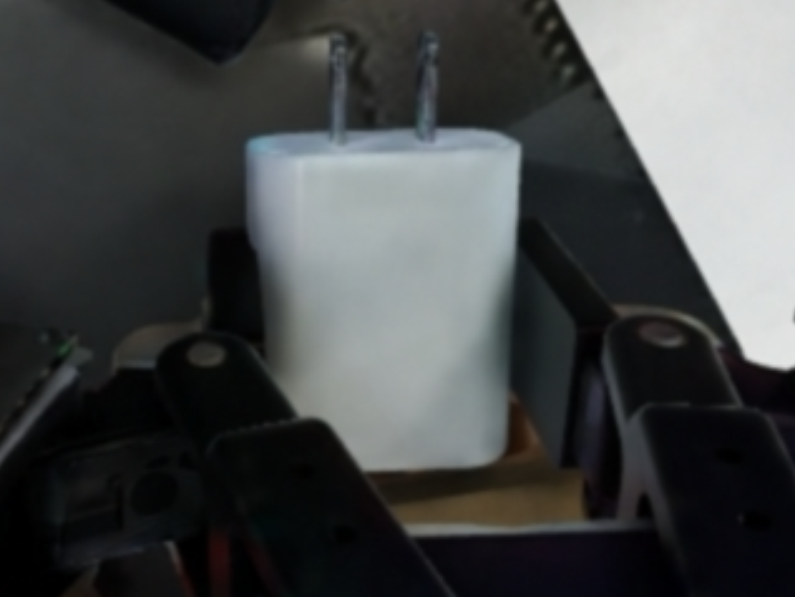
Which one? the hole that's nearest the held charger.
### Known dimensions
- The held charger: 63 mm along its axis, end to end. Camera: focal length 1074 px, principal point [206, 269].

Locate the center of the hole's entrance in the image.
[414, 437]

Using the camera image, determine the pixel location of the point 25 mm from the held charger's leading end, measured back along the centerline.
[377, 287]

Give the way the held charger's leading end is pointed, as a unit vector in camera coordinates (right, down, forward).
[0.03, 0.97, 0.26]

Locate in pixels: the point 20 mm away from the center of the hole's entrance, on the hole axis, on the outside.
[399, 324]

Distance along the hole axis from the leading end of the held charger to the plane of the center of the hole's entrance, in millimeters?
5 mm

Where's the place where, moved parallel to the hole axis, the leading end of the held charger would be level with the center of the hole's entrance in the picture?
[380, 467]

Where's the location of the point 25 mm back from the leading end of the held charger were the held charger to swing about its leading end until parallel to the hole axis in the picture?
[355, 289]

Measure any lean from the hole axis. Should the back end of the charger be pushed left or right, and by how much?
Left, 8°

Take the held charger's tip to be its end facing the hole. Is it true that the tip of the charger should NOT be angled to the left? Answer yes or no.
yes

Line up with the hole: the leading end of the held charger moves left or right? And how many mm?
6 mm right

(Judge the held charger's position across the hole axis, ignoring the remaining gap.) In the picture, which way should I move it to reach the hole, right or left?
right

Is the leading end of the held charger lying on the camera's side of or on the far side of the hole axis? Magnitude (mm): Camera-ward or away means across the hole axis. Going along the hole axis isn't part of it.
10 mm to the camera's side

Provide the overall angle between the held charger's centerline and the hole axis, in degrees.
8
